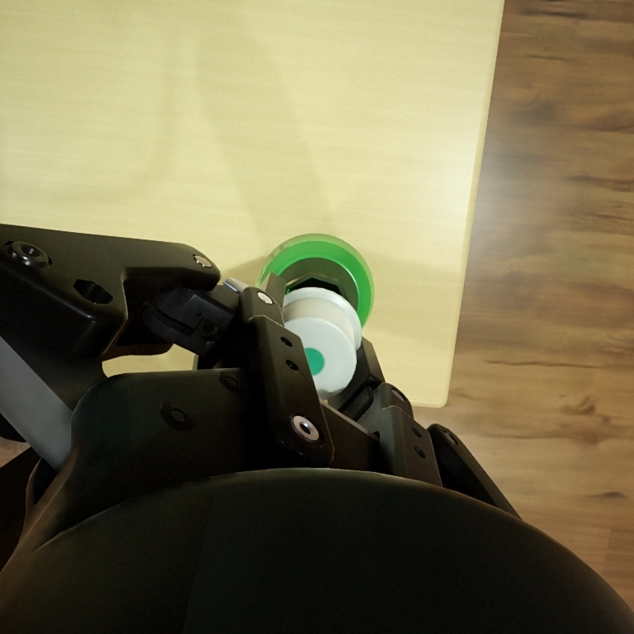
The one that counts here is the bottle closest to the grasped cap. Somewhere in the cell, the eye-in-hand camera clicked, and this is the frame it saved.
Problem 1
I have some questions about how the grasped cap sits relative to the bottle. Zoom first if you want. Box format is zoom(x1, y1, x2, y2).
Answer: zoom(210, 200, 430, 420)
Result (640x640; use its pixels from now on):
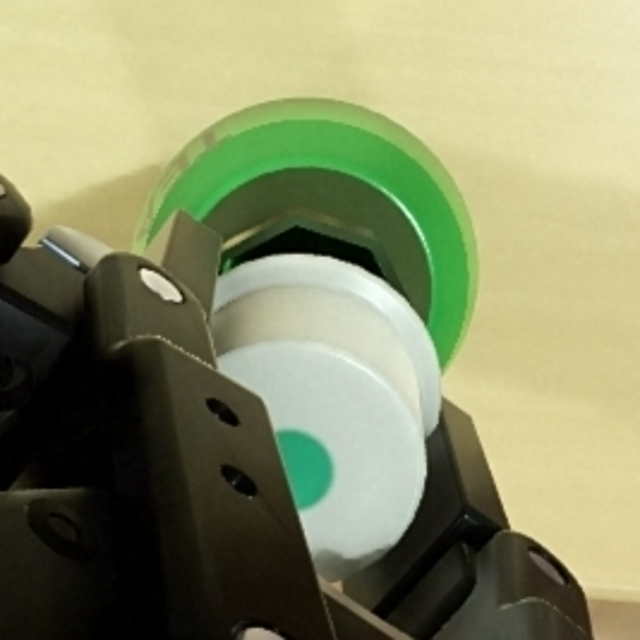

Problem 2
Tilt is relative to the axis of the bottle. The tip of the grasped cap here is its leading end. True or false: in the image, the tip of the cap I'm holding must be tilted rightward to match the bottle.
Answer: False

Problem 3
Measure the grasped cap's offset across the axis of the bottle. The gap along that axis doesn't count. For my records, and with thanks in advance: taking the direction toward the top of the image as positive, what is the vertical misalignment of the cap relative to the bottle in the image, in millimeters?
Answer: -7.2 mm

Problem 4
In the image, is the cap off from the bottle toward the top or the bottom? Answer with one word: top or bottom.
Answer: bottom

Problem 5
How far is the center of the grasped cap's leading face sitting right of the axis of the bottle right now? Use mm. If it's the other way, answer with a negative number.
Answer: -0.8

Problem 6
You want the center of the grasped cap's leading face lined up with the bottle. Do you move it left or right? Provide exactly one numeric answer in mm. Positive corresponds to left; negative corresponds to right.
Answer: -0.8

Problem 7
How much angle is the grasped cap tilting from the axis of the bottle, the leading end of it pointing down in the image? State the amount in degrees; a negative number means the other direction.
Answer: -11

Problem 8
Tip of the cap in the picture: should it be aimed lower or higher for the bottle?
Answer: lower

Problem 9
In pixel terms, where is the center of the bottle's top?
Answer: [304, 327]

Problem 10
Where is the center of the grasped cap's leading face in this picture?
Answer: [297, 390]

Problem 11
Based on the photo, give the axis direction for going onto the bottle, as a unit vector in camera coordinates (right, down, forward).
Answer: [0.00, -0.15, 0.99]

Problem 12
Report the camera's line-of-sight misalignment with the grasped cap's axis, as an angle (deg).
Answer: 22°

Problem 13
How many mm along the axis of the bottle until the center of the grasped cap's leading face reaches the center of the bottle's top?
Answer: Hard to tell from nearly end-on: roughly 0 to 13 mm. A side view would help.

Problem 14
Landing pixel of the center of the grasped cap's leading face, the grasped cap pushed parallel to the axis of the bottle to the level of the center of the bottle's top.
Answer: [298, 382]

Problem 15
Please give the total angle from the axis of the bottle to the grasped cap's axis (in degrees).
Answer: 11°
